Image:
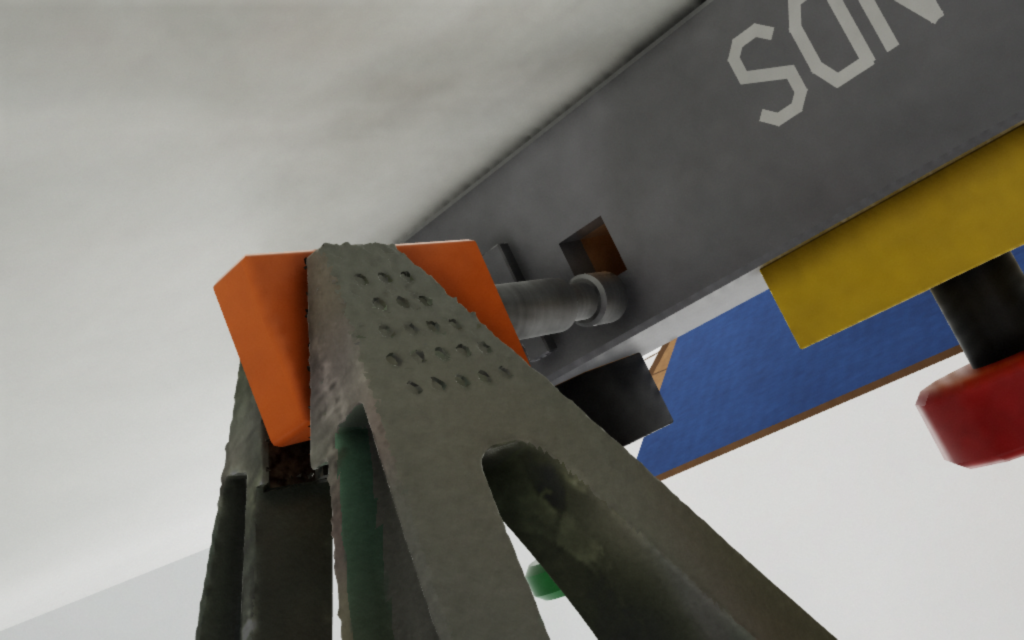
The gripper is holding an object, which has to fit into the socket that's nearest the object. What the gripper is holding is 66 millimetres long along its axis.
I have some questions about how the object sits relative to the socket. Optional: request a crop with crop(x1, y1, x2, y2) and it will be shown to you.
crop(430, 140, 700, 410)
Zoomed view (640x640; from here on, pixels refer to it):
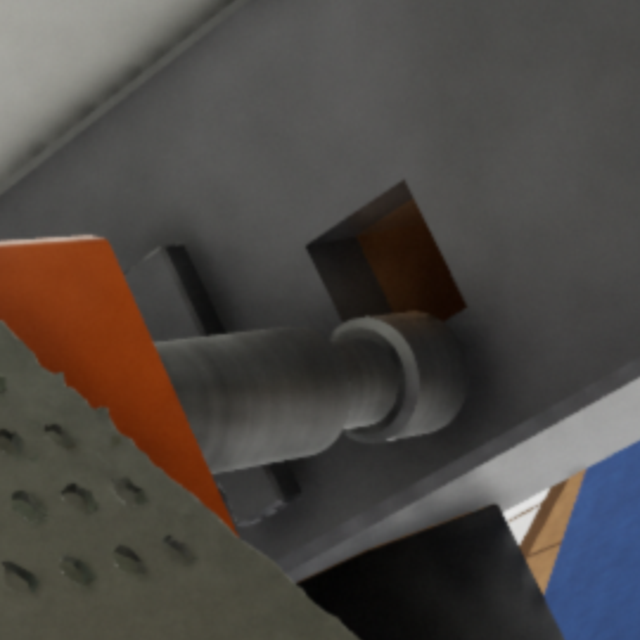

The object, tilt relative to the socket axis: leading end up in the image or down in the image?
Down

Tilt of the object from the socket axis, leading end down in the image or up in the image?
Down

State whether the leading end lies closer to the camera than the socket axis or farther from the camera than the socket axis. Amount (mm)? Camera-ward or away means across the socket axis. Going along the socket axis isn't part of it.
1.9 mm closer

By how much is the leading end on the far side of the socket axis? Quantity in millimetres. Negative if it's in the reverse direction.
-1.9

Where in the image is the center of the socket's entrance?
(384,275)

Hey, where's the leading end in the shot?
(422,371)

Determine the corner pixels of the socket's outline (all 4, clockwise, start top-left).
(305,245), (404,178), (468,306), (365,369)

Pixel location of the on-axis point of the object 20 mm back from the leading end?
(231,401)

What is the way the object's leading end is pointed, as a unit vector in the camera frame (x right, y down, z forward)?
[0.64, -0.10, 0.77]

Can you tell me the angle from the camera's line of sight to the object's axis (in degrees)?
34.6

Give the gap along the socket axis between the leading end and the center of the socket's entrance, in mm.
1.0

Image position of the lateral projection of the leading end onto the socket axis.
(376,277)
